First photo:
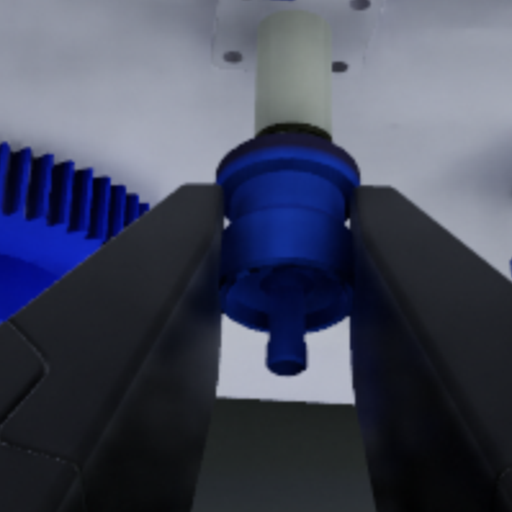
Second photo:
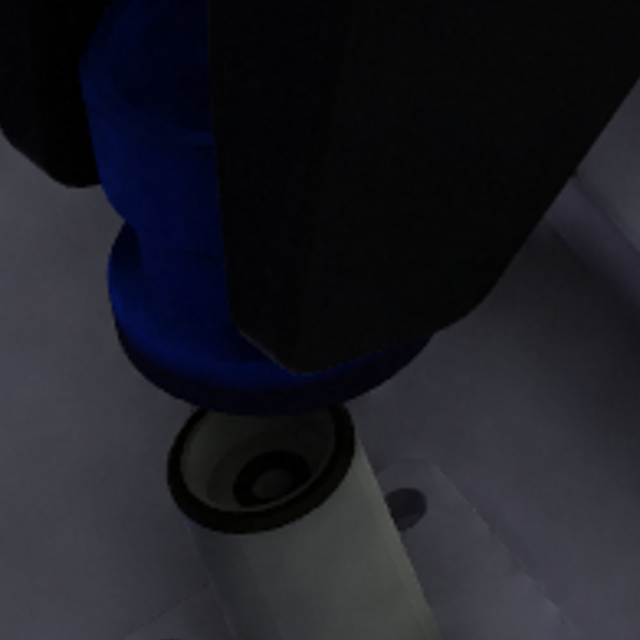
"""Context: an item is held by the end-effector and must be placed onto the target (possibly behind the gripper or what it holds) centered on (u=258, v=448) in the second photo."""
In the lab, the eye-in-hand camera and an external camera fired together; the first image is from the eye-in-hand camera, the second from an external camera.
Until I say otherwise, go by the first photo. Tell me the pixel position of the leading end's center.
(287, 174)
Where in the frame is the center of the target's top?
(293, 147)
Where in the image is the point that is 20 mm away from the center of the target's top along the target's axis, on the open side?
(292, 323)
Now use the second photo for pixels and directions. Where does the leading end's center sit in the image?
(283, 309)
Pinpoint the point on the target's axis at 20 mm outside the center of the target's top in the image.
(130, 146)
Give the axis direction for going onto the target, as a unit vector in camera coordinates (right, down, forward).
[0.22, 0.66, 0.72]
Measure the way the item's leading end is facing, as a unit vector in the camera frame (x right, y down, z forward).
[0.09, 0.76, 0.65]
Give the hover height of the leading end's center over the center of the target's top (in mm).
5.4 mm
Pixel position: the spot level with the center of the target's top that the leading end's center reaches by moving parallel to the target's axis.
(317, 388)
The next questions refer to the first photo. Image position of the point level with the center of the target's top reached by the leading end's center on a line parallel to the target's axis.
(288, 129)
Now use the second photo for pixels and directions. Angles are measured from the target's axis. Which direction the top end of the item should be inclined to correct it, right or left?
It should be inclined to the left.
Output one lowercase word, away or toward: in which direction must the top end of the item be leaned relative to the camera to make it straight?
toward
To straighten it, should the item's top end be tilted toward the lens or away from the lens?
Toward the lens, 4 degrees.
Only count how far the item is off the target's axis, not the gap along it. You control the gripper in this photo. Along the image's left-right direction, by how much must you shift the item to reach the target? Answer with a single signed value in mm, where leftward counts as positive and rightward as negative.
+3.3 mm
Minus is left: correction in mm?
-3.3 mm
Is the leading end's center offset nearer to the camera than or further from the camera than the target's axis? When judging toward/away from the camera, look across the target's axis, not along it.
Further
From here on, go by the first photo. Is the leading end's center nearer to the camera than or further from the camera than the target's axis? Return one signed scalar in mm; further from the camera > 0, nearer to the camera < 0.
-3.8
